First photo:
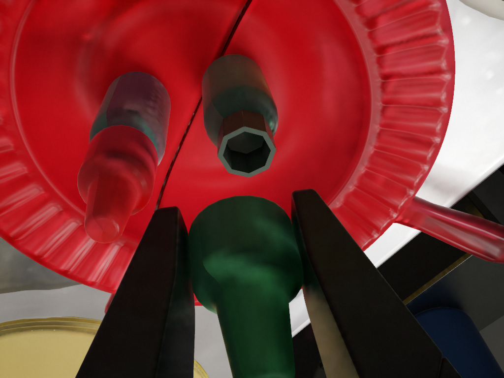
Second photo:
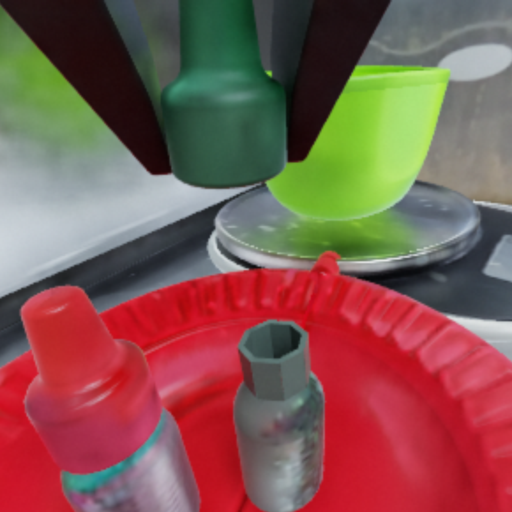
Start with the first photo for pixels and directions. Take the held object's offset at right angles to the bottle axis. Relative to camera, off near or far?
Near
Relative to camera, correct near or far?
Far
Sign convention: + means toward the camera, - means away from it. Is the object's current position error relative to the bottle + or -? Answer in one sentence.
The error is +.
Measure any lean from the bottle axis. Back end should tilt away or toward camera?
toward
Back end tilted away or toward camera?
away
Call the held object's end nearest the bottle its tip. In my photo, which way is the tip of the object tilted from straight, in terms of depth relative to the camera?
Toward the camera
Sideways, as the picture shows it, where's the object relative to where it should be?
Too far left
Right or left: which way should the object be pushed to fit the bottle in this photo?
It should be pushed to the right.
